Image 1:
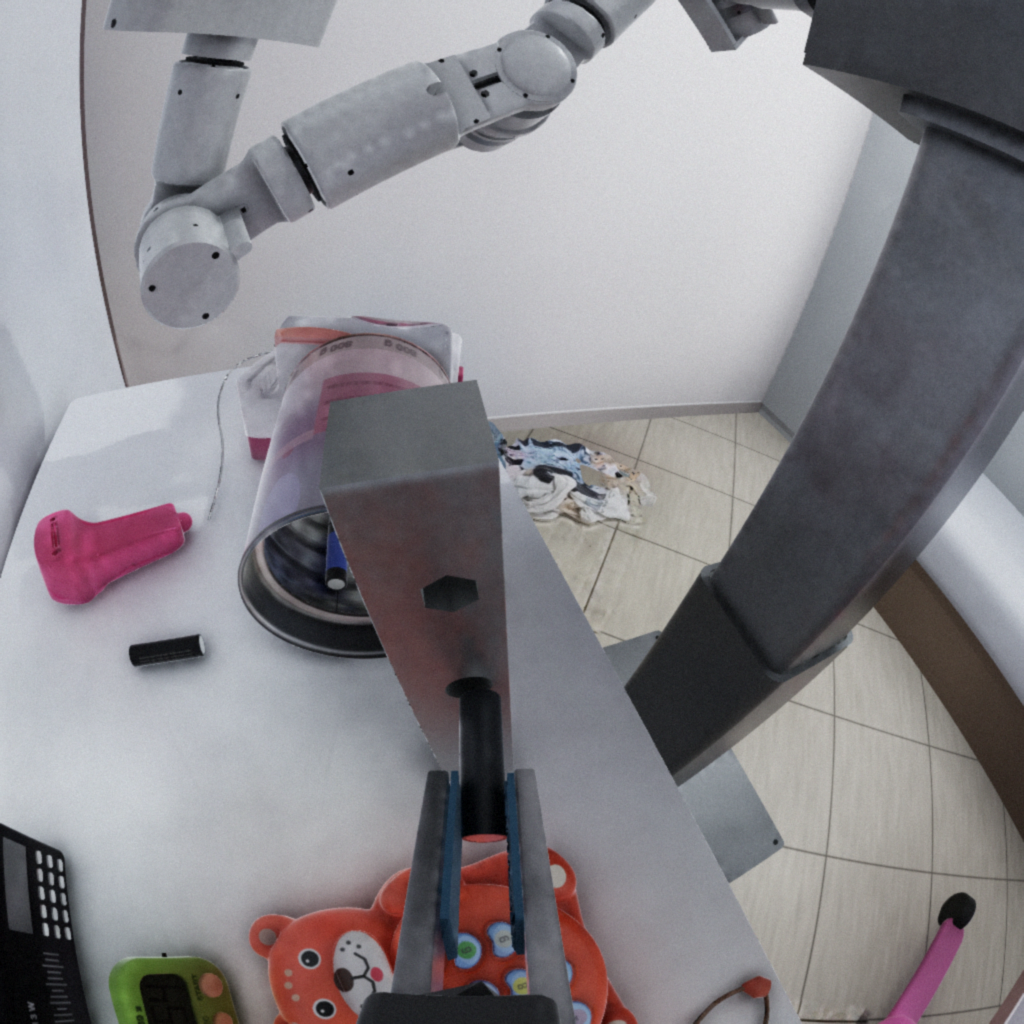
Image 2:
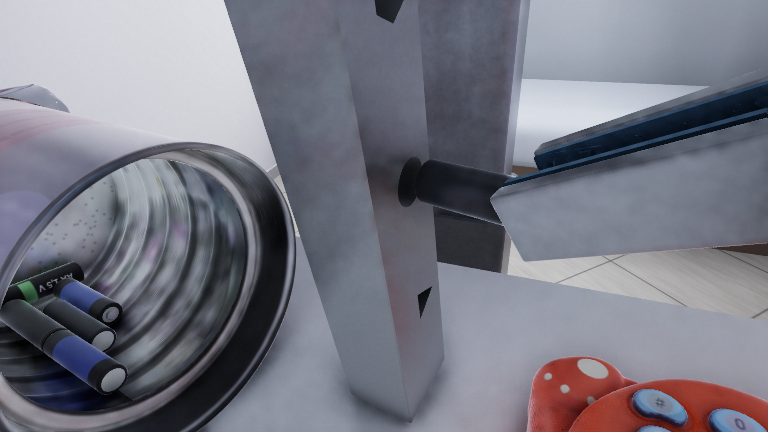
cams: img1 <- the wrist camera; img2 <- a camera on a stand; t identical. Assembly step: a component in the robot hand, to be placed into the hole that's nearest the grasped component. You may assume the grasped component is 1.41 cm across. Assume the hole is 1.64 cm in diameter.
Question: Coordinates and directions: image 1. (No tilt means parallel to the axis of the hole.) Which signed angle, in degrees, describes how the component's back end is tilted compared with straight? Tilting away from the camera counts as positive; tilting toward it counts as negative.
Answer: -3°
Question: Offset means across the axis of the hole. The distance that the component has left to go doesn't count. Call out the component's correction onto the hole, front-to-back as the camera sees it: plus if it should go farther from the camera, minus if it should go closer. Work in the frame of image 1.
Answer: -0.6 mm
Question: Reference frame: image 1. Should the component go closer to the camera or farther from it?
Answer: Closer
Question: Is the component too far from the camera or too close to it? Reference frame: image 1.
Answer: Too far from the camera, by 0.6 mm.
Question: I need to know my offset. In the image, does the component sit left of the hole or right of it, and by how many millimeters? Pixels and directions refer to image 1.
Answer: Right of it, 3.3 mm
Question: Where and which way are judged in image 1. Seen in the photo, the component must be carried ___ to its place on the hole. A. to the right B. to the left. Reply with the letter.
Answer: B
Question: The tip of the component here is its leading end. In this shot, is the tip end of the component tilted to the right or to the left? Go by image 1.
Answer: It's tilted to the right.
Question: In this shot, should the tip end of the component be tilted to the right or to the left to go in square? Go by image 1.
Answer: It should be tilted to the left.
